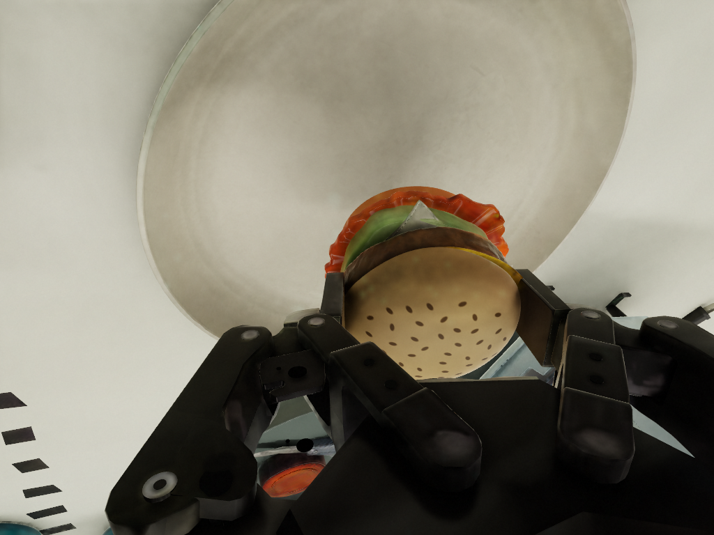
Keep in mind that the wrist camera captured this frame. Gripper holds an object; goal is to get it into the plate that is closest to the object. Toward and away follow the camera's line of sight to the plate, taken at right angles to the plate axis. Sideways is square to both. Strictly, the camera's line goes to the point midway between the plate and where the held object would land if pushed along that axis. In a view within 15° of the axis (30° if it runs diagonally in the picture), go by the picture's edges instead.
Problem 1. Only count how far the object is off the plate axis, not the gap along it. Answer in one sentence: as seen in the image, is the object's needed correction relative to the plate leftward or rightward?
Its needed correction is rightward.

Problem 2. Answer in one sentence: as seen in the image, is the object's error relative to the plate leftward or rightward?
Its error is leftward.

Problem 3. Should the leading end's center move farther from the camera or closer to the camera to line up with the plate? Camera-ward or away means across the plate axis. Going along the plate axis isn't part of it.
Farther

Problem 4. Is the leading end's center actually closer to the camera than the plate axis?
Yes

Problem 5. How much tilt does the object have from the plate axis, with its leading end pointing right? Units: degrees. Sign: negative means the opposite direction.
+13

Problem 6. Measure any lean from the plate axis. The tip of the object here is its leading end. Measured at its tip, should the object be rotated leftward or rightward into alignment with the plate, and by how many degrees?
Leftward, 13°

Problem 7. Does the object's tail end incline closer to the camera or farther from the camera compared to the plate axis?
Closer

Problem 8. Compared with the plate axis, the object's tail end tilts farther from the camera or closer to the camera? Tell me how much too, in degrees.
Closer, 11°

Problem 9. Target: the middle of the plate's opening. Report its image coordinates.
[410, 222]

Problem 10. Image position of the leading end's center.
[412, 246]

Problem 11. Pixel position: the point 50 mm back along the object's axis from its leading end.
[428, 328]

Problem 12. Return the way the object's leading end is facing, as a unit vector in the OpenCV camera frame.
[-0.02, -0.67, 0.74]

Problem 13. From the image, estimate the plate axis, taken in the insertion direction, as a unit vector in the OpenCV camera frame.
[-0.31, -0.68, 0.66]

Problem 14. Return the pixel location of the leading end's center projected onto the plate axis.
[426, 246]

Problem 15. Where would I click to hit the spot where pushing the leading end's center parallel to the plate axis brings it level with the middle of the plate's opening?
[397, 222]

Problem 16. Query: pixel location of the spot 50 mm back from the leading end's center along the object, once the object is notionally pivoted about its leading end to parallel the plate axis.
[463, 328]
